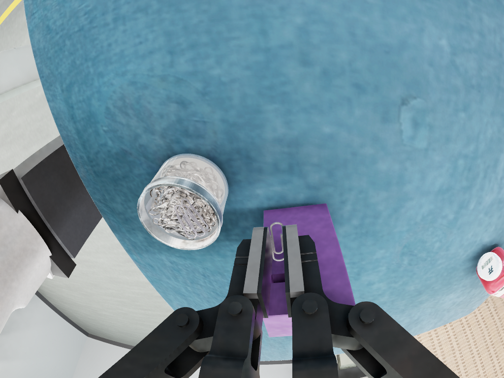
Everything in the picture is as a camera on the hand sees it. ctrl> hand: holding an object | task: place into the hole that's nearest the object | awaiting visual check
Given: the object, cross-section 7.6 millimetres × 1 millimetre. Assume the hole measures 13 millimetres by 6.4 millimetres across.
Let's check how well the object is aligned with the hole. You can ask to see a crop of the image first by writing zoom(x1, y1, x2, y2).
zoom(230, 200, 330, 300)
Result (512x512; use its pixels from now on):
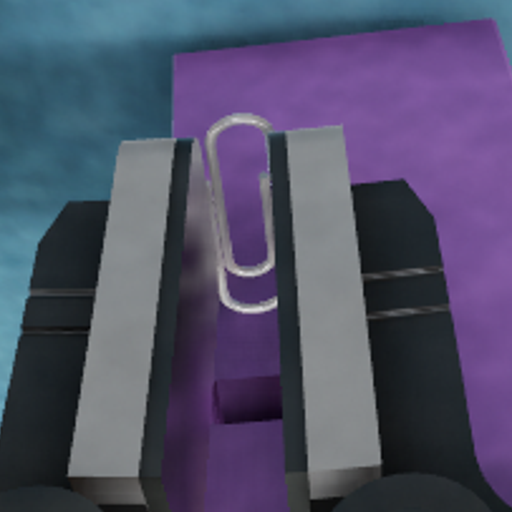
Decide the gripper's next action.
Roll the object 3° clockwise, as seen from its back end. Then push it straight in.
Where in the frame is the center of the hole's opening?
(264, 398)
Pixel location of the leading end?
(257, 310)
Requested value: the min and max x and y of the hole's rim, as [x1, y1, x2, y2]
[208, 371, 322, 425]
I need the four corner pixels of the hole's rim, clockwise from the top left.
(208, 380), (318, 371), (322, 415), (209, 425)
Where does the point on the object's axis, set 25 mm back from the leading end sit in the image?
(235, 146)
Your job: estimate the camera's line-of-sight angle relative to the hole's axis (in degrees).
34°
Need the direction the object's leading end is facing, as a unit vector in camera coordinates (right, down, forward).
[0.16, 0.82, 0.55]
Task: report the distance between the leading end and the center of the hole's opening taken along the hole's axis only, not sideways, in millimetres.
16 mm
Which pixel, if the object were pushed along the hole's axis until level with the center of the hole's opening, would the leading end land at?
(269, 393)
